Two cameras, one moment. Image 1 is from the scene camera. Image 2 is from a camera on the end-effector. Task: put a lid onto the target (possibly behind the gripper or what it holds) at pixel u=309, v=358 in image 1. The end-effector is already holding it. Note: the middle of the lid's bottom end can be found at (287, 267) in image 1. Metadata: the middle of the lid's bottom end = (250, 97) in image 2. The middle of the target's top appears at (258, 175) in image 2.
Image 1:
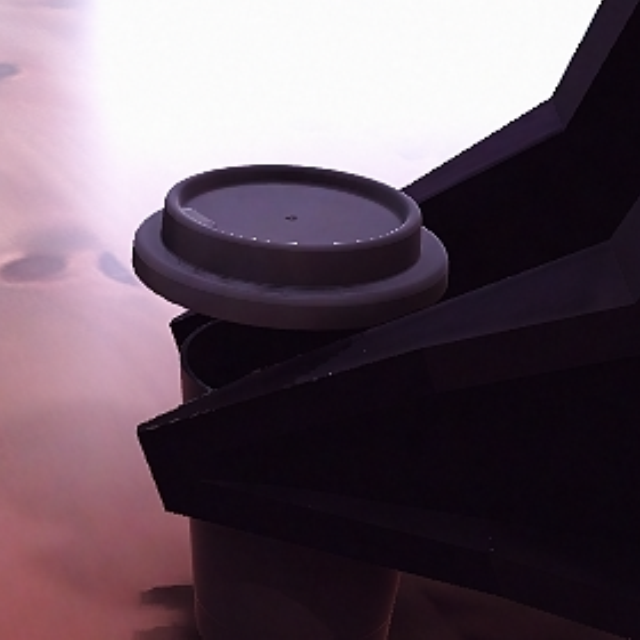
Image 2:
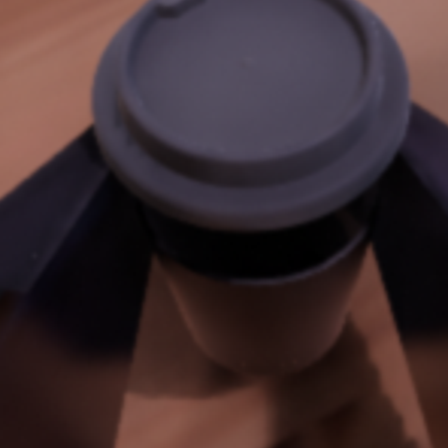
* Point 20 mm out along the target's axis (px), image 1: (318, 199)
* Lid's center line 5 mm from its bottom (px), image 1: (290, 226)
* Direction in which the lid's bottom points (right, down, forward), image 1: [-0.03, 0.95, 0.32]
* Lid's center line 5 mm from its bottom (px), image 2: (248, 69)
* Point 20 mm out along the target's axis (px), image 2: (251, 69)
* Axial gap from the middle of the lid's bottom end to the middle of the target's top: 11.6 mm
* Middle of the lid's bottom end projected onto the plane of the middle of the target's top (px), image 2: (255, 155)
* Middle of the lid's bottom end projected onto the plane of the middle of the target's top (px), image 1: (283, 357)
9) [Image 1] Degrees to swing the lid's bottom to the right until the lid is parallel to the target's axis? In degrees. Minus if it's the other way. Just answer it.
1
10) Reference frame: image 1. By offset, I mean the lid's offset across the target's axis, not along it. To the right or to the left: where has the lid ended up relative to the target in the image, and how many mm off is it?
To the left, 3.1 mm
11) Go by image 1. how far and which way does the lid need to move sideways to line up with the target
3.1 mm right
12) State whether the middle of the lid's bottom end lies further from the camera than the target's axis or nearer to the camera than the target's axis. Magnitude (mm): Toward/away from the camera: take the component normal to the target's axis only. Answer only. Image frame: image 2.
Further, 3.1 mm
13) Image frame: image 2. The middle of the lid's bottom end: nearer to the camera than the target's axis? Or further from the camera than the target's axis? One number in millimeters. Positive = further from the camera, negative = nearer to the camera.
3.1
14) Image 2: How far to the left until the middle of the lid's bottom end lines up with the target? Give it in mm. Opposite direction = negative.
-0.3
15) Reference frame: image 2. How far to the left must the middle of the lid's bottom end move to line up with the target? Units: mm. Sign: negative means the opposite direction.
-0.3
